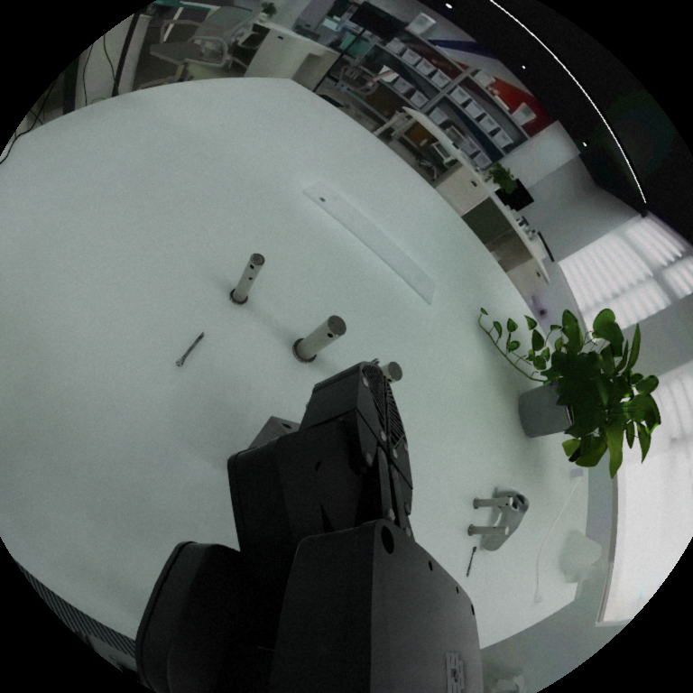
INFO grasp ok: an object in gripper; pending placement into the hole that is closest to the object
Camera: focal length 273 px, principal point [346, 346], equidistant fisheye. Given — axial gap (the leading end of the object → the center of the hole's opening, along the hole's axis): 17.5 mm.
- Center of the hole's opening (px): [286, 426]
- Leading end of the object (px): [306, 409]
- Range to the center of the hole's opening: 17.7 cm
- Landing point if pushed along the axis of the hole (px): [290, 430]
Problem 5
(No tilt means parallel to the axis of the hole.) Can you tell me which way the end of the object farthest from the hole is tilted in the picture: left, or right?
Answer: Right
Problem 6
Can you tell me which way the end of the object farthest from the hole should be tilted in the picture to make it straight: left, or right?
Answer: Left
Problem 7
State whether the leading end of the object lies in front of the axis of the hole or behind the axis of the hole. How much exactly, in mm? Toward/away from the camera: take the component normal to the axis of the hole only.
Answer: Hard to tell from this view: probably between 11.0 mm in front and 0.0 mm. A closer look or another angle would help.
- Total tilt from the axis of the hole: 20°
